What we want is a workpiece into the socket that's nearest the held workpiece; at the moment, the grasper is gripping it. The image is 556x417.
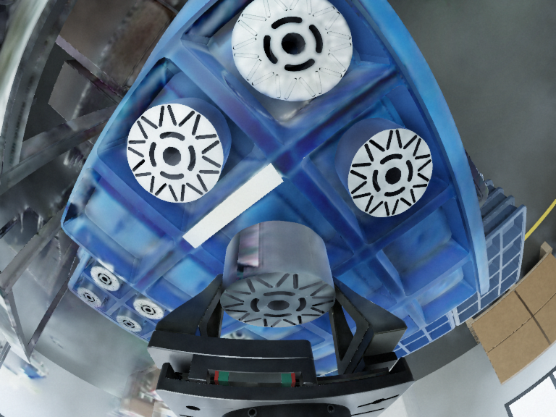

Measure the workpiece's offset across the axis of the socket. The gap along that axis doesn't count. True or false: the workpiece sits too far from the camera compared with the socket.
False

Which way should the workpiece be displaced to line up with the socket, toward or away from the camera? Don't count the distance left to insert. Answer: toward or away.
away

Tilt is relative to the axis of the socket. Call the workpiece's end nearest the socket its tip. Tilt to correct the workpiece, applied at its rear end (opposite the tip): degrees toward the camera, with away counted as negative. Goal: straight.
8°

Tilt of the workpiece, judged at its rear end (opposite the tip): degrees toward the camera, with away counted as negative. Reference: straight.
-8°

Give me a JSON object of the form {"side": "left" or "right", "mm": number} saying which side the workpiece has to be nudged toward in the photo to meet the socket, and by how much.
{"side": "right", "mm": 3.7}

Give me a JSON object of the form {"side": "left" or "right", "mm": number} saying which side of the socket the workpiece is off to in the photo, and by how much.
{"side": "left", "mm": 3.7}
